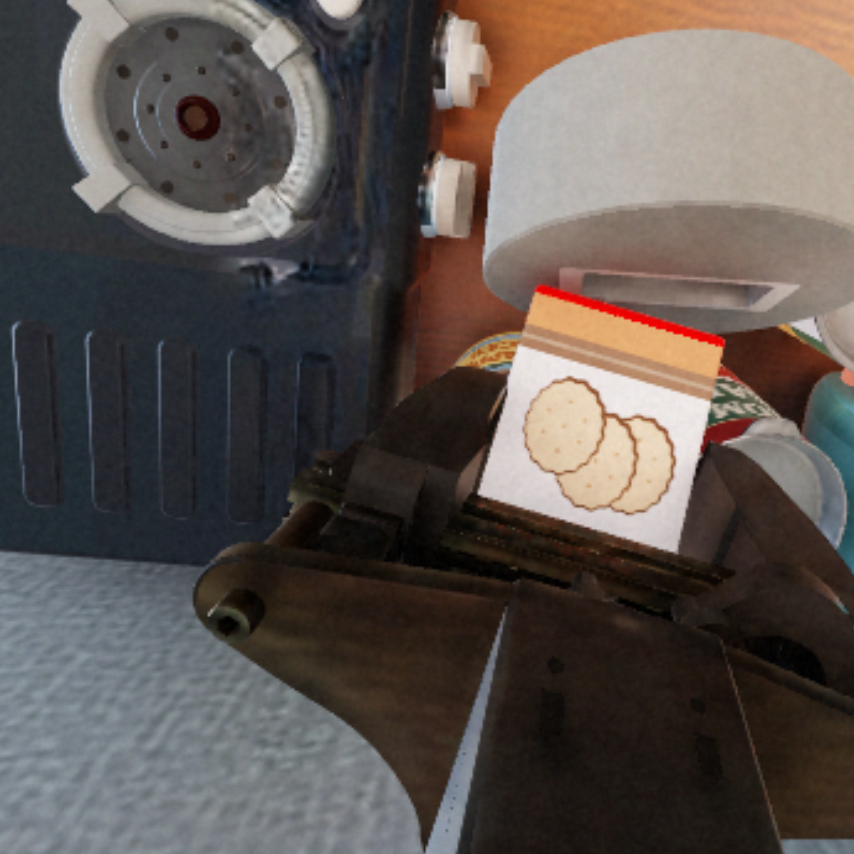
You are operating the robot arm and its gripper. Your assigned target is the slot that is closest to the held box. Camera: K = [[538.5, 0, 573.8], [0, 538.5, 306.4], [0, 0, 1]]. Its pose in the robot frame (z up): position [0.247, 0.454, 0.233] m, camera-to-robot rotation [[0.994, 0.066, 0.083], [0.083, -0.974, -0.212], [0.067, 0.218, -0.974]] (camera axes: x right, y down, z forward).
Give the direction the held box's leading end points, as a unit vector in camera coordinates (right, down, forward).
[0.28, -0.94, 0.21]
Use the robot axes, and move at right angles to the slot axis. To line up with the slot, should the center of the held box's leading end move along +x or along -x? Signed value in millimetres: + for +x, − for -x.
11.7
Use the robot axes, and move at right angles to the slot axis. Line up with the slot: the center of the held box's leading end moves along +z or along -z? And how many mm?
0.7 mm +z
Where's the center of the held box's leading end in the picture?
(628, 317)
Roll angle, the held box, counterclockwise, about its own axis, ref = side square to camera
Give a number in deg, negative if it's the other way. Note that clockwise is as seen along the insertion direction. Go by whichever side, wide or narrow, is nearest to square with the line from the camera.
-6
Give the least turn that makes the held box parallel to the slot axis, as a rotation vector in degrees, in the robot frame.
[-5, 6, 12]
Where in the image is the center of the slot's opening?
(673, 291)
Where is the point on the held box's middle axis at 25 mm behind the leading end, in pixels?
(603, 411)
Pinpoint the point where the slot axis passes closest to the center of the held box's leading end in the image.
(673, 319)
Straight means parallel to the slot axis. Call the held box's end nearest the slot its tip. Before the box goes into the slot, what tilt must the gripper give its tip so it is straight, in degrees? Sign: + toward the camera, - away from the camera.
-2°
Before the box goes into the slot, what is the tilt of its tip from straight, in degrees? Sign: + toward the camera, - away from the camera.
+2°
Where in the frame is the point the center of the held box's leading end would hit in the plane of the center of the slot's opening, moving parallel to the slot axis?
(628, 289)
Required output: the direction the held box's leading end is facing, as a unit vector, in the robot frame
[0.23, 0.89, -0.39]
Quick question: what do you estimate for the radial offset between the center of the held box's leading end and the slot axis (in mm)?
11.7
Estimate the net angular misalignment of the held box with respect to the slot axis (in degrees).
14
